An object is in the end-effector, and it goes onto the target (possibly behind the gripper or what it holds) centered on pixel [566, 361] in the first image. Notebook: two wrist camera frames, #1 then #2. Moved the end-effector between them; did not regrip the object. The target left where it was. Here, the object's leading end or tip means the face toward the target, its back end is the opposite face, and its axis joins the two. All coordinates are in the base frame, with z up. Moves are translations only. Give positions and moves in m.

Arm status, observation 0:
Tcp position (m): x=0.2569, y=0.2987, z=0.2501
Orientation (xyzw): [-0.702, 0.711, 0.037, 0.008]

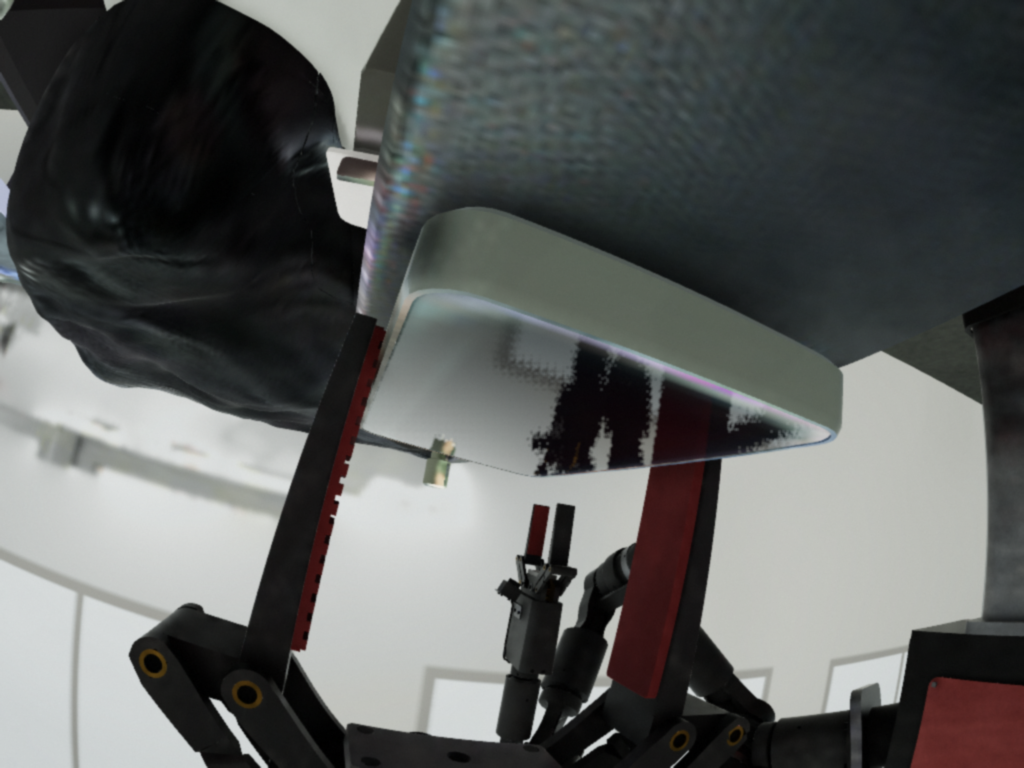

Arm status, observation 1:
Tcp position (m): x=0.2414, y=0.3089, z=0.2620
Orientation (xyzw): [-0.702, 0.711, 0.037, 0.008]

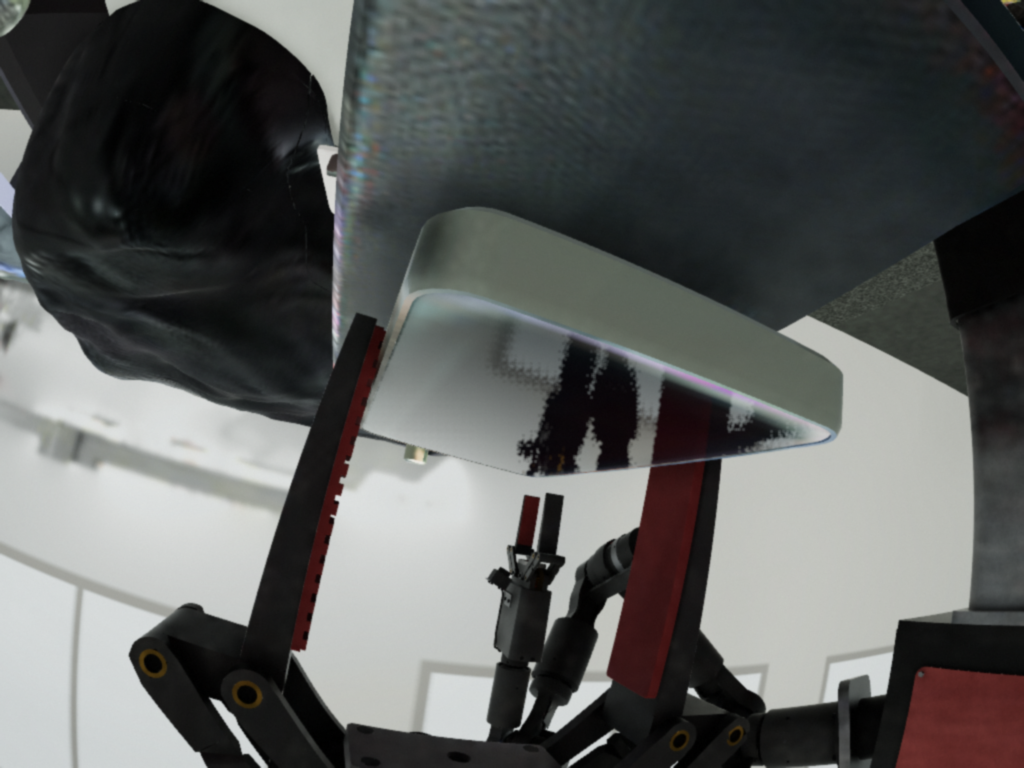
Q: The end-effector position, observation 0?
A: x=0.2569, y=0.2987, z=0.2501
